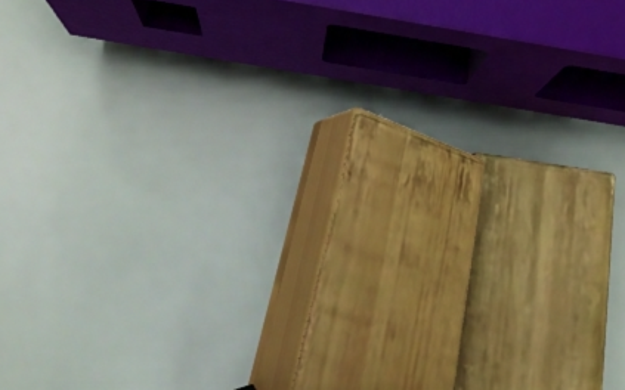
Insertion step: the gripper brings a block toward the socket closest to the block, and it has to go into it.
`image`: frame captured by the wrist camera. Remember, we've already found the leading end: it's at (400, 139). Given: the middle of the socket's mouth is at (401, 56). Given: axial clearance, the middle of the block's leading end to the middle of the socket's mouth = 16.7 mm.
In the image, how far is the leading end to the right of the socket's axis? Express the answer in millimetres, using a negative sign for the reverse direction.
1.6
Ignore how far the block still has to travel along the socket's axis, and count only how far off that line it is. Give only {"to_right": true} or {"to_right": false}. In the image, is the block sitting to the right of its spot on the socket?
{"to_right": true}
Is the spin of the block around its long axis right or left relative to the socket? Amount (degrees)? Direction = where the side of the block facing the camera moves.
25° right
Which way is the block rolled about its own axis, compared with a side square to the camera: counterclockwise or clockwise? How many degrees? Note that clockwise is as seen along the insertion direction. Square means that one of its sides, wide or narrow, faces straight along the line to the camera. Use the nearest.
33° clockwise
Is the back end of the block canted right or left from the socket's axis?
left
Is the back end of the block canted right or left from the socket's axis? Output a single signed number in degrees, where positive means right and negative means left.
-5
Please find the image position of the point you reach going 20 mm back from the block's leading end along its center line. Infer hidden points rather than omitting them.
(379, 248)
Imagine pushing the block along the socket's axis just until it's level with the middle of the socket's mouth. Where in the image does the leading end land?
(409, 58)
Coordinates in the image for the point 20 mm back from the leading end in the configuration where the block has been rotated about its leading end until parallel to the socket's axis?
(388, 249)
